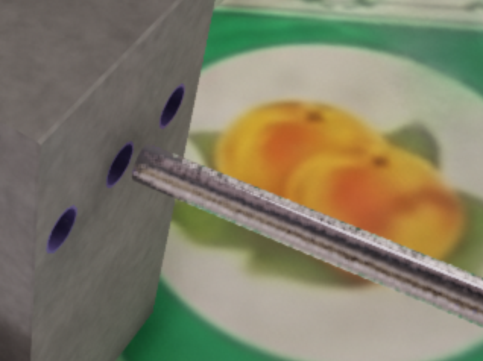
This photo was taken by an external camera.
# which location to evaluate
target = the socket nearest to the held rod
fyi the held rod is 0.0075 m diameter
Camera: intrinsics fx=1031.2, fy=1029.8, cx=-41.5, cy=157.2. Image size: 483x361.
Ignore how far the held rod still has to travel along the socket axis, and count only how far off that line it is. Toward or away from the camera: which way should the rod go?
Away from the camera
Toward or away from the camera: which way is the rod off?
Toward the camera
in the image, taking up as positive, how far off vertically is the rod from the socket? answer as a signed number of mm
+2.3 mm
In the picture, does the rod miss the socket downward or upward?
It misses upward in the picture.
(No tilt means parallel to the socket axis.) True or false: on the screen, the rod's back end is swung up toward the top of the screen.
True
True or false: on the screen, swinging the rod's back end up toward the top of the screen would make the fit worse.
True
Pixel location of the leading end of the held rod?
(141,162)
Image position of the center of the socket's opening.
(119,164)
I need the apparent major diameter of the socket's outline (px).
46
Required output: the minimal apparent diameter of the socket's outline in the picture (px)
14
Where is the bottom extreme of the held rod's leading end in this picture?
(133,180)
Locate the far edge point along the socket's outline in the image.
(126,167)
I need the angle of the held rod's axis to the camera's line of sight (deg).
73
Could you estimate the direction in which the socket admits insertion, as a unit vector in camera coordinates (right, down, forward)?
[-0.79, -0.44, 0.43]
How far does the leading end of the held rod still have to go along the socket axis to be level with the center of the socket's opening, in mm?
4.8 mm
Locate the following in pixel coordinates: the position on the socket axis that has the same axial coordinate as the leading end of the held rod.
(141,176)
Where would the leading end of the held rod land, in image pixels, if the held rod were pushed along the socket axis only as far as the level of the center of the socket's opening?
(119,151)
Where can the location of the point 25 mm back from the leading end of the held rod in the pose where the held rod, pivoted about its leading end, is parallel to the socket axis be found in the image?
(262,224)
